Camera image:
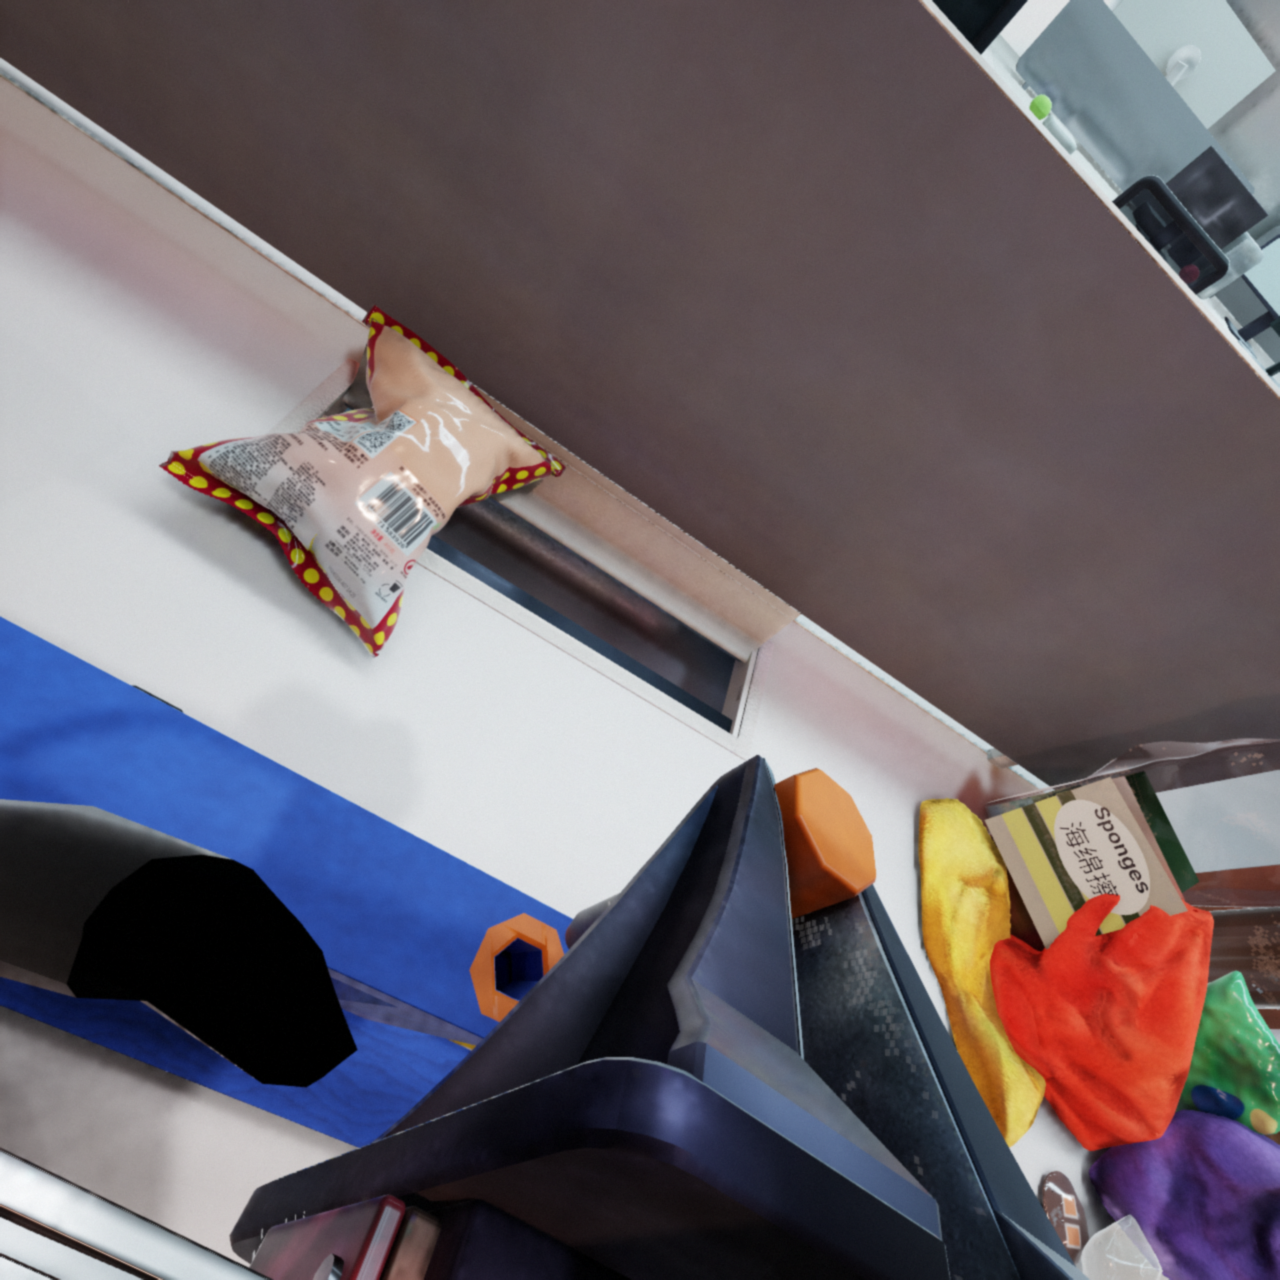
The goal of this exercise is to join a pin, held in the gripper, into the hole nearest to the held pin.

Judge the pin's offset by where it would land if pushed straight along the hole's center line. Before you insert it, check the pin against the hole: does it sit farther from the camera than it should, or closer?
Farther

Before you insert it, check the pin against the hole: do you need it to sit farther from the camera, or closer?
Closer

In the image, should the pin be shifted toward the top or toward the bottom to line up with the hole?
Toward the bottom

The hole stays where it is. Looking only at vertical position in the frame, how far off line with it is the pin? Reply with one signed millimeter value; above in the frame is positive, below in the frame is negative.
+5.2 mm

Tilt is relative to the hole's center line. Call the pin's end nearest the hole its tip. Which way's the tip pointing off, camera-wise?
Toward the camera.

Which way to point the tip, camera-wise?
Away from the camera.

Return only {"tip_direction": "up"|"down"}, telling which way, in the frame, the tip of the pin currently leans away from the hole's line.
{"tip_direction": "down"}
